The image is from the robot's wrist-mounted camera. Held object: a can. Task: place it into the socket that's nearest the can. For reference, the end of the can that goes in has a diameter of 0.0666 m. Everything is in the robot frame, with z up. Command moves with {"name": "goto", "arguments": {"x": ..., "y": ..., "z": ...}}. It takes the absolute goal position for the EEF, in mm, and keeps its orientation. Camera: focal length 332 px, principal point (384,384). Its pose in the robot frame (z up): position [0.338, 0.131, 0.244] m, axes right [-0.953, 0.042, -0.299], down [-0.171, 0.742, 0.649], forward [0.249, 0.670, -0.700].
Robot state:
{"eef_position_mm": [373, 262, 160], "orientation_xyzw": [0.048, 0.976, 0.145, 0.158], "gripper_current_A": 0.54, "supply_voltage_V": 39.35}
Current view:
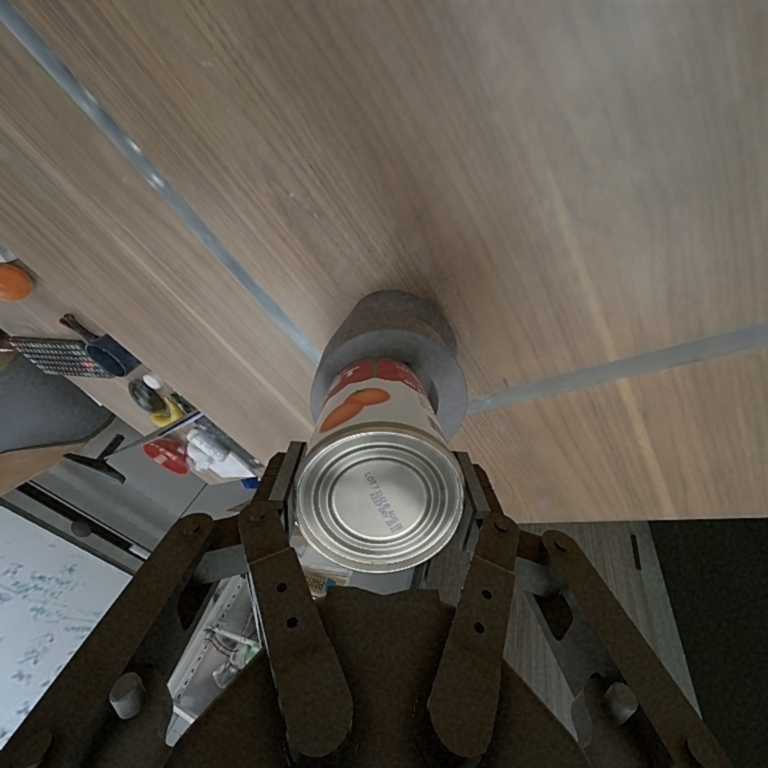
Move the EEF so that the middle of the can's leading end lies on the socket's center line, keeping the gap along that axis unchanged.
{"name": "goto", "arguments": {"x": 364, "y": 267, "z": 158}}
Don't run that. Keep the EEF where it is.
{"name": "goto", "arguments": {"x": 373, "y": 262, "z": 160}}
